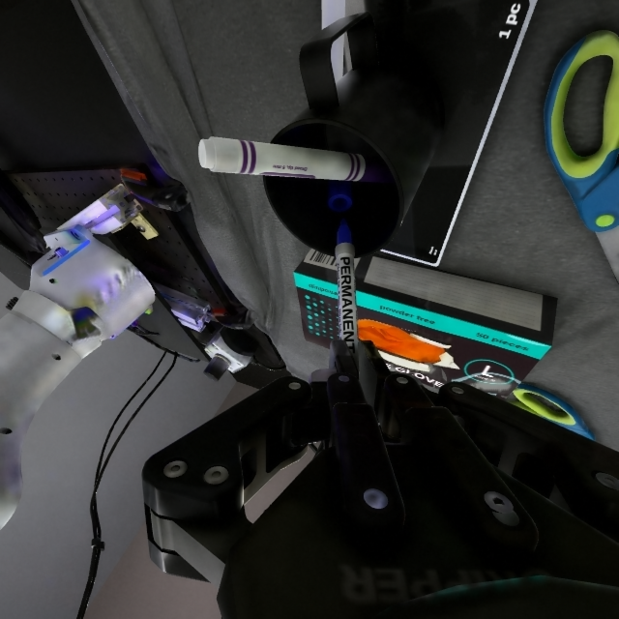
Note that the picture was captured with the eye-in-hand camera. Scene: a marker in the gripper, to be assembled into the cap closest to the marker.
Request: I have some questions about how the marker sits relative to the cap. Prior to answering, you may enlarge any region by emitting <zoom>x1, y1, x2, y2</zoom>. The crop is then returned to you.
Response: <zoom>280, 170, 380, 270</zoom>
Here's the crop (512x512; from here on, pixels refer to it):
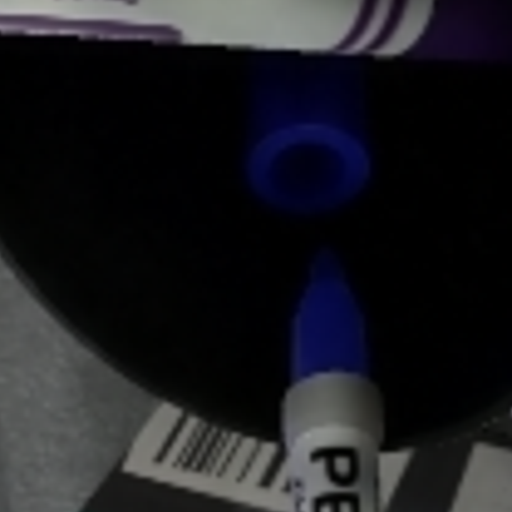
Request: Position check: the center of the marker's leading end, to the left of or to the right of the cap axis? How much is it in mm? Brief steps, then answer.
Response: Leading end at [325, 250], cap at [307, 171]
Gap along the axis ≈ 15.7 mm
Pushed straight in, it lands at [323, 153]
Its miss has a component of 16.0 px right
Scale that way ≈ 7.86 px/mm
Offset = 16.0 / 7.86 = 2.0 mm
Answer: 2.0 mm right
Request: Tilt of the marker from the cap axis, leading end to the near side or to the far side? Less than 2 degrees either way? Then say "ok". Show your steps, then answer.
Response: If it were straight, the marker would be seen about 49° from end-on
It's seen about 48° from end-on
Its back end leans 49 - 48 = 1° to the near side, so its leading end points to the far side
Answer: ok
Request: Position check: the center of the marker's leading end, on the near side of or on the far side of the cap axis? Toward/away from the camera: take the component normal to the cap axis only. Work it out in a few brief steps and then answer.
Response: Leading end at [325, 250], cap at [307, 171]
Gap along the axis ≈ 15.7 mm
Pushed straight in, it lands at [323, 153]
Its miss has a component of 17.0 px to the near side
Scale that way ≈ 5.75 px/mm
Offset = 17.0 / 5.75 = 3.0 mm
Answer: near side
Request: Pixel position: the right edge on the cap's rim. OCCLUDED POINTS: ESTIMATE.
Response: [344, 169]
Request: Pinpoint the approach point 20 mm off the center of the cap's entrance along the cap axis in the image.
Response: [309, 294]
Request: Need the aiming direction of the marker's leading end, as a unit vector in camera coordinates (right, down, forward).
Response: [0.01, -0.89, 0.45]
